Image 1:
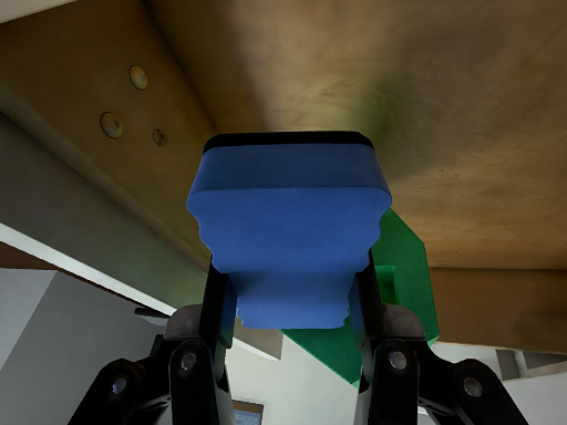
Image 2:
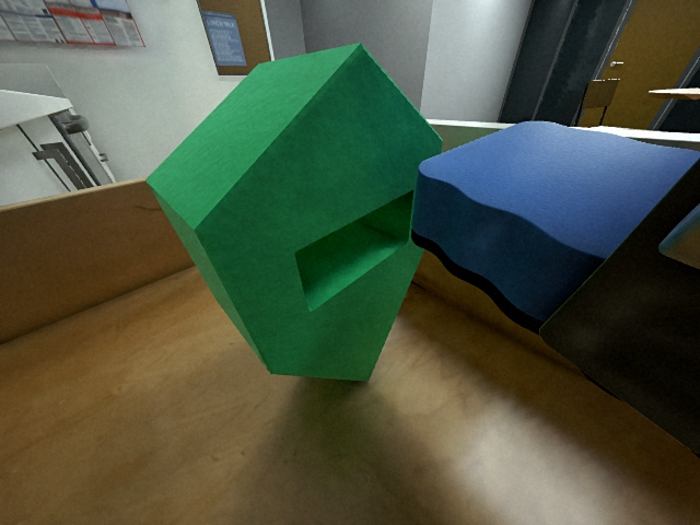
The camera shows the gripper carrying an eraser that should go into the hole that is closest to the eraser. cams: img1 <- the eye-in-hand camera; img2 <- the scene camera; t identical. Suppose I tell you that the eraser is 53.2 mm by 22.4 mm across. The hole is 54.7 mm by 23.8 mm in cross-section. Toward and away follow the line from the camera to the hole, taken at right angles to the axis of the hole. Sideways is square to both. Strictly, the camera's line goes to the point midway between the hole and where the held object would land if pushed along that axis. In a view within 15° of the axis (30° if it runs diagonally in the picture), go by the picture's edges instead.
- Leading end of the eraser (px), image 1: (293, 308)
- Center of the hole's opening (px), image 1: (348, 284)
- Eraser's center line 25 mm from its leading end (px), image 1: (292, 289)
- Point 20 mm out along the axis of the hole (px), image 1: (345, 272)
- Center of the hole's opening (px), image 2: (366, 245)
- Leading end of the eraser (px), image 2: (464, 175)
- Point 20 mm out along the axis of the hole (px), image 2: (416, 269)
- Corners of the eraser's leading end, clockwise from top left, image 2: (415, 161), (522, 120), (496, 185), (407, 230)
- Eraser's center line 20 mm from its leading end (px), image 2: (526, 202)
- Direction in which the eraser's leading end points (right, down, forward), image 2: [-0.52, -0.58, 0.62]
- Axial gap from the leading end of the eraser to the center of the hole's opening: 16.7 mm
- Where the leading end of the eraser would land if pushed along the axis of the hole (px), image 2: (418, 167)
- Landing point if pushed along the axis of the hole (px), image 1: (300, 315)

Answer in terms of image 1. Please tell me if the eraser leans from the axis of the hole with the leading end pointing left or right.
Left

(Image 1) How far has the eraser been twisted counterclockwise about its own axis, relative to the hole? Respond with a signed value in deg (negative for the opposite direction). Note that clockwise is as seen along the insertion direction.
6

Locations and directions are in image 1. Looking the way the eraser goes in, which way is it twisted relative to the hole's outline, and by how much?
Counterclockwise, 6°

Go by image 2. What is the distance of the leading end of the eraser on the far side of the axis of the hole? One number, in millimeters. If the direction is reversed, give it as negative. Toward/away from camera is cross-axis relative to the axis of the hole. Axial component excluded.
15.8

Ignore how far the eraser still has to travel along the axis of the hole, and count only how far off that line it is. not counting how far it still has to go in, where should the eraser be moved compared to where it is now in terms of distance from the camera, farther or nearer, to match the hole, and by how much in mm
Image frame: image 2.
nearer, 15.8 mm
